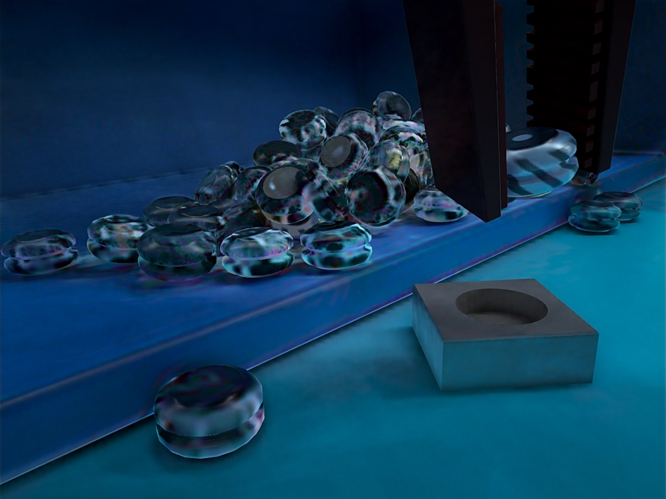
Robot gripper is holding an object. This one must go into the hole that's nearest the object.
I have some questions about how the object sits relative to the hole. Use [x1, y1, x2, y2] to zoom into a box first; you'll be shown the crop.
[360, 150, 630, 420]
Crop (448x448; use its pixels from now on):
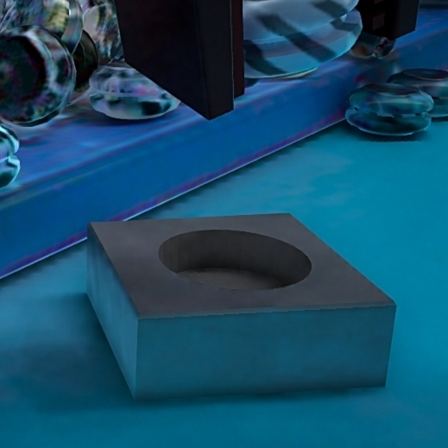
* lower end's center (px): (278, 57)
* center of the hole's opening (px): (232, 257)
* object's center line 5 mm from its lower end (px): (274, 25)
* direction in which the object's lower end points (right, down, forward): [0.27, 0.87, 0.40]
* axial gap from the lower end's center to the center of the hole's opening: 32.3 mm
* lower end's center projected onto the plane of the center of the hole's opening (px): (261, 261)
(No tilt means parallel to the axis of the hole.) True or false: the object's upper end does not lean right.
true
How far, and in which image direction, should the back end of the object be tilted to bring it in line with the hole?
11° to the right
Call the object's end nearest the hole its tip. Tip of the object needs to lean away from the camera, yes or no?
No
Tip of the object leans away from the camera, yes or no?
Yes
